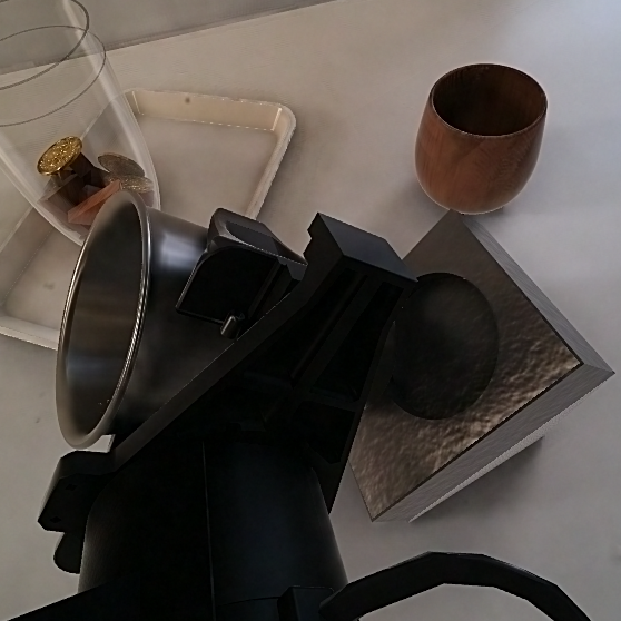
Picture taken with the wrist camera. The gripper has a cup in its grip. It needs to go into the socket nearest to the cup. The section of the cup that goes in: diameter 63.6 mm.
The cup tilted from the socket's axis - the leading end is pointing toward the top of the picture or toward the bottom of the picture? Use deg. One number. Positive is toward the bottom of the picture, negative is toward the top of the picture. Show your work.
Leading end at [350, 346]
50 mm back along its center line: [267, 335]
If it were straight, that would be at [269, 328]
The difference has a component of 7.2 px toward the bottom of the picture
At about 2.33 px/mm, that's 7.2 / 2.33 = 3.1 mm
Its rear end leans asin(3.1 / 50) = 4° that way, so its leading end points toward the top of the picture
So: -4
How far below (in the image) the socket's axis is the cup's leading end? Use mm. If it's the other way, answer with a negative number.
10.1
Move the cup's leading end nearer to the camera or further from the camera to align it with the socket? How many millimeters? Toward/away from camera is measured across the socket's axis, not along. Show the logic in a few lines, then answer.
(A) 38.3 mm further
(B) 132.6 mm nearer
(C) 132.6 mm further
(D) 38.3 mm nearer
Leading end at [350, 346], socket at [430, 343]
Gap along the axis ≈ 9.3 mm
Pushed straight in, it lands at [363, 349]
Its miss has a component of 63.6 px further from the camera
Scale that way ≈ 1.66 px/mm
Offset = 63.6 / 1.66 = 38.3 mm
So: D
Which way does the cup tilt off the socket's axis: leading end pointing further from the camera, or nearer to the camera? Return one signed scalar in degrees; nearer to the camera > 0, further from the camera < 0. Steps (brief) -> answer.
If it were straight, the cup would be seen about 45° from end-on
It's seen about 46° from end-on
Its rear end leans 46 - 45 = 1° further from the camera, so its leading end points nearer to the camera
So: 1
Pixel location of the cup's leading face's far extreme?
[312, 336]
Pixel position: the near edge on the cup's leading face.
[398, 359]
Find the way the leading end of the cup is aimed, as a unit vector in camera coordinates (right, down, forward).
[0.80, 0.21, 0.57]
